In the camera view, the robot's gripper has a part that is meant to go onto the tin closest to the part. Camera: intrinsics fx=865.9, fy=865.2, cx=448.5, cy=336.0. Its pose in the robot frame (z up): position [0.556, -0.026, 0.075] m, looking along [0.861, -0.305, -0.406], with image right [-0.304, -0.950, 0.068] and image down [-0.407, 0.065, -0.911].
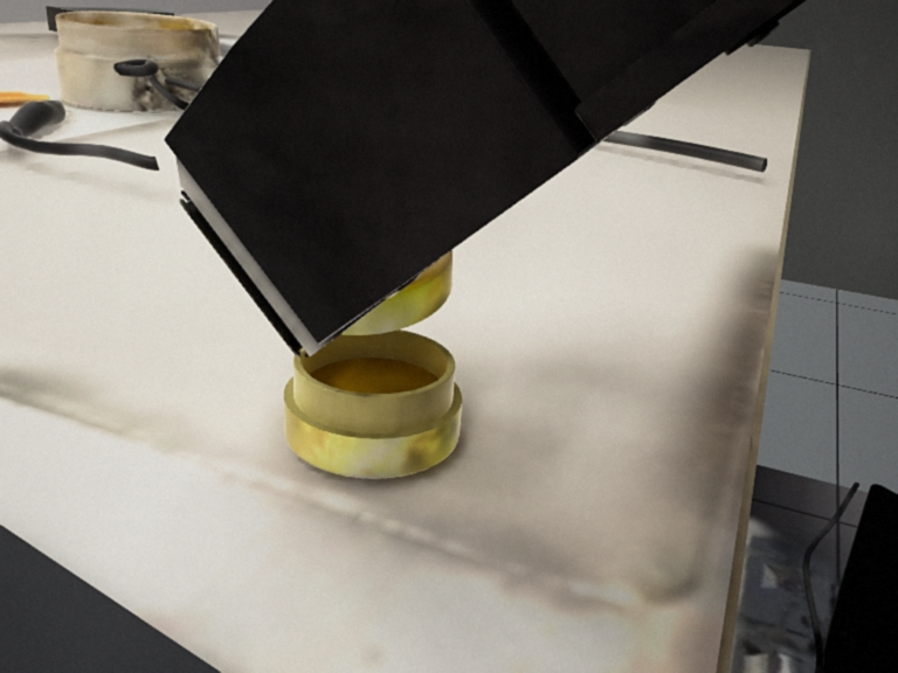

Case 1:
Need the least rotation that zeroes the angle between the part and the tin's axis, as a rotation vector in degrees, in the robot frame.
[7, 10, 0]

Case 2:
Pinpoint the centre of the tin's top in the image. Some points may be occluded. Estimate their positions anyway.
(375, 358)

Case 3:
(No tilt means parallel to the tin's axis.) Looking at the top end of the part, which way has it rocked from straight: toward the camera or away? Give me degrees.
Toward the camera, 11.9°

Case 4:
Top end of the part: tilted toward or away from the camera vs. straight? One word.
toward

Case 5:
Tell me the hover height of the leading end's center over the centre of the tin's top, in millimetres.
10.8 mm

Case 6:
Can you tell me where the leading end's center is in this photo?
(363, 282)

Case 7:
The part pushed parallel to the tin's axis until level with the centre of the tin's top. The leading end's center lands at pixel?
(361, 341)

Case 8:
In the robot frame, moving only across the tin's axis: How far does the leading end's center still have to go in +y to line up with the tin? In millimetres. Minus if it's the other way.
-0.7

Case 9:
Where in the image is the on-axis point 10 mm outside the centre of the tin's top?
(377, 303)

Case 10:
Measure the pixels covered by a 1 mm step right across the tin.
6.0

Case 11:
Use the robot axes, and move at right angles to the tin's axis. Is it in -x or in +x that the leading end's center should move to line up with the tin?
-x

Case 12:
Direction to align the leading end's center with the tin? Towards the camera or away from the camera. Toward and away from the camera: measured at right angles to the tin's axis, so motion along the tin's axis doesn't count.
Towards

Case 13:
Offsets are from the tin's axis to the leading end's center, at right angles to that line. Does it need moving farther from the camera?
No.

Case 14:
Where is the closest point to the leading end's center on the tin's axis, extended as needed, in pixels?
(377, 298)

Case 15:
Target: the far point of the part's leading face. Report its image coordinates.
(363, 238)

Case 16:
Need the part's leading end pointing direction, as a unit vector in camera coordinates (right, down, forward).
[-0.01, 0.81, 0.59]

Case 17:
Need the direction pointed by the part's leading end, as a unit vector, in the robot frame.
[0.18, -0.12, -0.98]

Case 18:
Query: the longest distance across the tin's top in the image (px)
161 px

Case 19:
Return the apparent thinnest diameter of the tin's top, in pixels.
70 px
